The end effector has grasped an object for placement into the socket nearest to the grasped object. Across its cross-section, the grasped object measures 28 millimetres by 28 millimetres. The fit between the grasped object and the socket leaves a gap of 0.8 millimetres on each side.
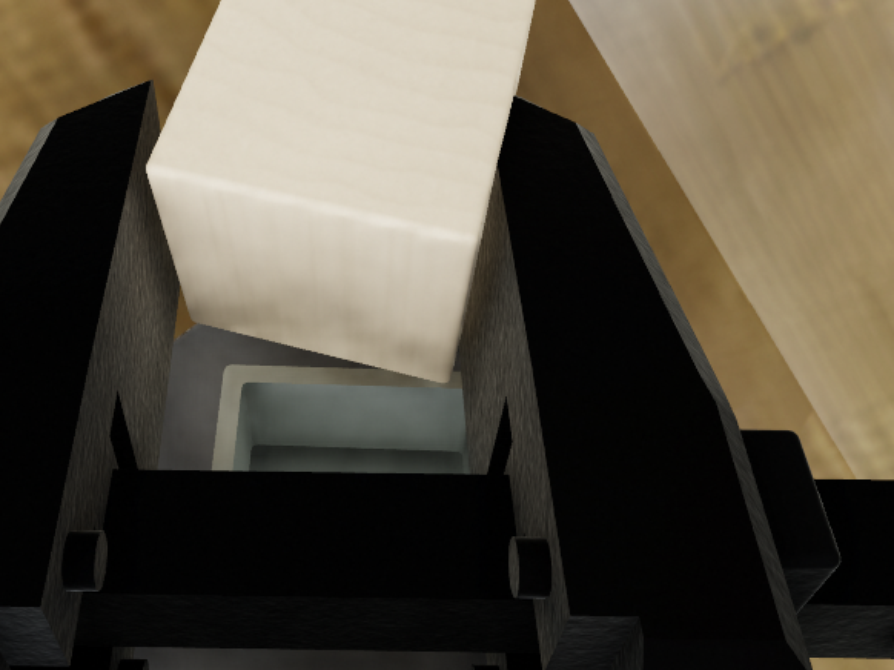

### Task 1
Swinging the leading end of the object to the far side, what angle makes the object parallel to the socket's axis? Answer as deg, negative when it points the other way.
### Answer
-8
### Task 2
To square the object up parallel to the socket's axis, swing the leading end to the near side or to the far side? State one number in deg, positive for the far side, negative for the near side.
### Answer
-8
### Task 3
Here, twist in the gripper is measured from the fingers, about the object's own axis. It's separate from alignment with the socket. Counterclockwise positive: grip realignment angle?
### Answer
+15°
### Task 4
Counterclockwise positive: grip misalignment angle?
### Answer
-15°
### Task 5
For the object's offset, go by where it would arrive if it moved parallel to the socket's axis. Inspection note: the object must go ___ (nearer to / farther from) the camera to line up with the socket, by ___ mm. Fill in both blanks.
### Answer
Nearer to, 17.7 mm
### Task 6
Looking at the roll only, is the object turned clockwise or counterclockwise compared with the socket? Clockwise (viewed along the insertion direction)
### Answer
clockwise
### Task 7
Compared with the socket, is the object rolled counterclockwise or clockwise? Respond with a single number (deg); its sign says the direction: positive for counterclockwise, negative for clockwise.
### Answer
-13
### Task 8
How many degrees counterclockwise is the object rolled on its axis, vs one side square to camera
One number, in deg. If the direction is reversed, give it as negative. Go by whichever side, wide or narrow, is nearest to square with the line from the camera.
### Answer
-15
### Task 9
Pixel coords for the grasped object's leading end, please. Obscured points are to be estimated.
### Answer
(350, 243)
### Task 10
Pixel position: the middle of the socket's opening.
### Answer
(354, 493)
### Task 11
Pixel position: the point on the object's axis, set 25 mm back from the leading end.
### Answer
(349, 96)
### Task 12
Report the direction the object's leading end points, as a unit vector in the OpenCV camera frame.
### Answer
[0.04, 0.52, 0.86]
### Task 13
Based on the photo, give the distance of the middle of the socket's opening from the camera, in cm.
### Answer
12.4 cm
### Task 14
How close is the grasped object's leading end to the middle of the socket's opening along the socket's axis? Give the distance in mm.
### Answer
25.2 mm
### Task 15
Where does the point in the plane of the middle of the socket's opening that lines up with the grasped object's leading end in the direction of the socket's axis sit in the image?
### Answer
(350, 366)
